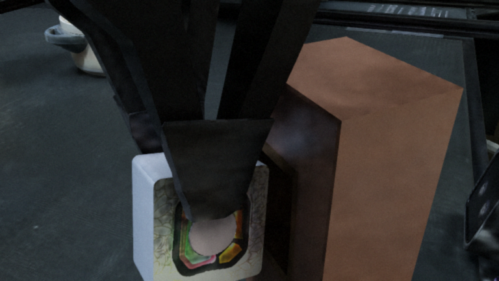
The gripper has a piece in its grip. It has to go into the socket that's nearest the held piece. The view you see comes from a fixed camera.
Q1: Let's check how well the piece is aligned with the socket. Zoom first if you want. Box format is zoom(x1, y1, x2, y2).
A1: zoom(140, 41, 380, 281)
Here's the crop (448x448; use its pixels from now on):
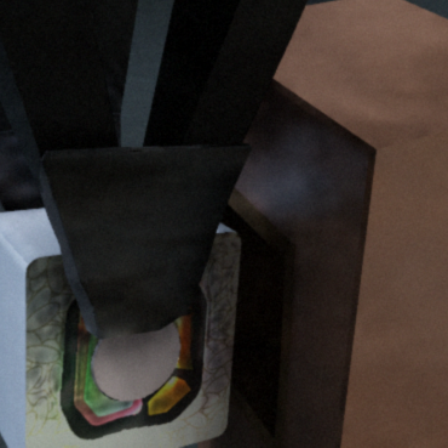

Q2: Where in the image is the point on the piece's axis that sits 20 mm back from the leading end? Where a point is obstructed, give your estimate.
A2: (102,329)

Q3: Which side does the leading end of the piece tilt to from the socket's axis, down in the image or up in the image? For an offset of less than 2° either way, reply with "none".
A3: down

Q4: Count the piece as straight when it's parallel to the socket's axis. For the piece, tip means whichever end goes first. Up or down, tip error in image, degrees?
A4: Down 7°

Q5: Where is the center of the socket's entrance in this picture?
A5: (245,316)

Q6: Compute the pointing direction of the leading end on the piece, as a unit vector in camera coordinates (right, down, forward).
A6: [0.87, -0.09, 0.49]

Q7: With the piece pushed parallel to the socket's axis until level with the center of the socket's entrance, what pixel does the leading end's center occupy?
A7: (235,300)

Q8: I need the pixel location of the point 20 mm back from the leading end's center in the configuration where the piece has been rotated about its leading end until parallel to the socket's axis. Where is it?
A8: (101,345)

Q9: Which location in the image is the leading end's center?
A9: (203,311)

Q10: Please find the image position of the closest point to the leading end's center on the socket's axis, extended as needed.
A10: (212,327)

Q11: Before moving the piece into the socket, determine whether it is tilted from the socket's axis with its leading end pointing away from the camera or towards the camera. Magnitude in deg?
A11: 8° away

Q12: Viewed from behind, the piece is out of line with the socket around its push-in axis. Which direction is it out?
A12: Counterclockwise

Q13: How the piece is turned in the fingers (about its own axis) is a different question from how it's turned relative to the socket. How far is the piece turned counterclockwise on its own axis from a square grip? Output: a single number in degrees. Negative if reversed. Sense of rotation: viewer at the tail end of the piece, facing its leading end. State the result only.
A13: -3

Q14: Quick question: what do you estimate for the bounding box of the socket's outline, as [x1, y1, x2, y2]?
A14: [213, 190, 286, 440]

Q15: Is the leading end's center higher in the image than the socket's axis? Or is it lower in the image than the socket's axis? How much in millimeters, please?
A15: 3.3 mm higher

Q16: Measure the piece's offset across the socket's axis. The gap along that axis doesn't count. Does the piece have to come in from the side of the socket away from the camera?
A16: Yes

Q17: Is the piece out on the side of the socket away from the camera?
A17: Yes
